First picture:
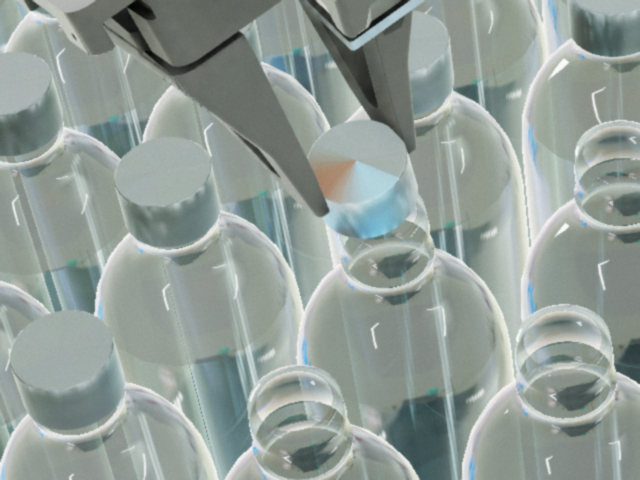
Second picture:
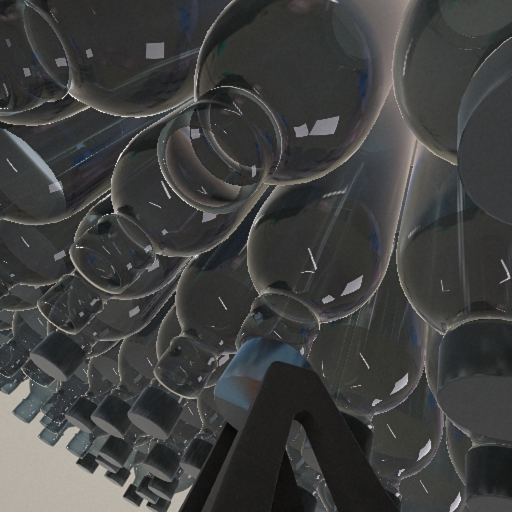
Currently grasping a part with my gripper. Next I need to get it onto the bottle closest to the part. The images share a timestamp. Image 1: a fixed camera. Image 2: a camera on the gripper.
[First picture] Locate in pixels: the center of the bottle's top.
[380, 212]

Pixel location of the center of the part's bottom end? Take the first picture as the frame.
[367, 195]

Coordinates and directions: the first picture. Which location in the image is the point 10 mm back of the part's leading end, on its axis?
[360, 175]

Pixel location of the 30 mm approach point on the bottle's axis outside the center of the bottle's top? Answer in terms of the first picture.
[368, 134]

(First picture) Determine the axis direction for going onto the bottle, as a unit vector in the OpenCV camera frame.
[0.13, 0.68, 0.72]

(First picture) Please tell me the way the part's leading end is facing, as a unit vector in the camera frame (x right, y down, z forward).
[0.20, 0.54, 0.81]

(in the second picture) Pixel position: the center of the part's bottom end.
[275, 371]

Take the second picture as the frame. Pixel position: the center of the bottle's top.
[267, 355]

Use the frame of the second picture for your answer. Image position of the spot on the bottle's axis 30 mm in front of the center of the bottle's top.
[228, 441]

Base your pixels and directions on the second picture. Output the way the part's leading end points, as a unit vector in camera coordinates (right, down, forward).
[0.41, -0.47, 0.78]

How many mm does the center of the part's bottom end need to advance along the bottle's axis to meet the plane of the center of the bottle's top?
3.9 mm

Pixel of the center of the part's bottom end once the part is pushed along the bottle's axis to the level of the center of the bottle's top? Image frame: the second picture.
[279, 361]

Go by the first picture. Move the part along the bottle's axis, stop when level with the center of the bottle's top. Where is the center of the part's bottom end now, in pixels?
[369, 205]

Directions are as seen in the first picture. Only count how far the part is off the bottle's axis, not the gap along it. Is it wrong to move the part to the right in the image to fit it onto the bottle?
No

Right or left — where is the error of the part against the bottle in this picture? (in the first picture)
Left

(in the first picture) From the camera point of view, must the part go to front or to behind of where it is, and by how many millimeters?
To front, 3.4 mm

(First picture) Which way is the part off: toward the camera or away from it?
Away from the camera, 3.4 mm.

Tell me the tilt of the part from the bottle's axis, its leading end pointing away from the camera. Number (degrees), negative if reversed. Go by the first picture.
9

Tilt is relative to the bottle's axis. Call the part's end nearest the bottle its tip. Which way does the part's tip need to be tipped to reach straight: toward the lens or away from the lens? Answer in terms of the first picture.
Toward the lens, by 9°.

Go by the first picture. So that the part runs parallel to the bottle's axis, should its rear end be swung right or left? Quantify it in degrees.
5° right

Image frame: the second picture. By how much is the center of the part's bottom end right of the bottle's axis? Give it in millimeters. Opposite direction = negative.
4.5

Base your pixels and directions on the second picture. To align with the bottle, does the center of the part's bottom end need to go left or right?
Left

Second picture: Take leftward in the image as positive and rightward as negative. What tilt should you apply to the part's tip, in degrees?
4°

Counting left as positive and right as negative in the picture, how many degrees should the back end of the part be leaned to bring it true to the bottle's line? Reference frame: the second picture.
-4°
